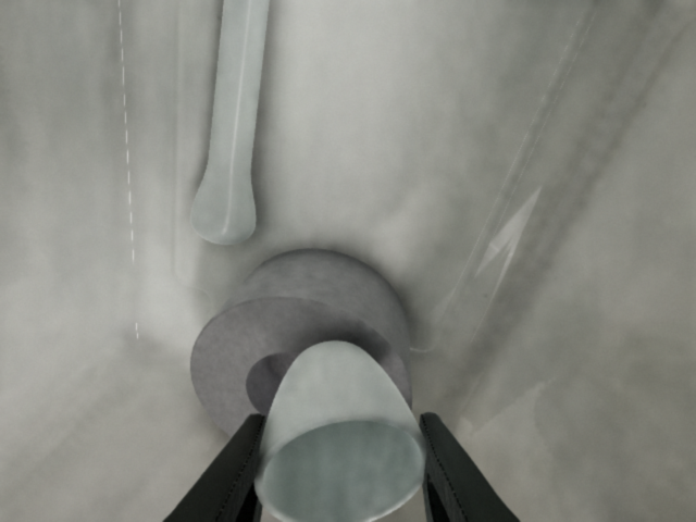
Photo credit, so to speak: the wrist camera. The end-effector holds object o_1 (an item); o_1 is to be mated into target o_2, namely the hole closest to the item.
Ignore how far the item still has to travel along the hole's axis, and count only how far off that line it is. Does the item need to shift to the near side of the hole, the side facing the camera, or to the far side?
far
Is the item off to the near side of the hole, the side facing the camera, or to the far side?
near
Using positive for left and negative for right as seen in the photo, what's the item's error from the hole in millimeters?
-9.4 mm
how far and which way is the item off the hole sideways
9.4 mm right
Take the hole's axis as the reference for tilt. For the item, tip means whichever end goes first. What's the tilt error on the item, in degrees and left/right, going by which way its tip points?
14.8° left
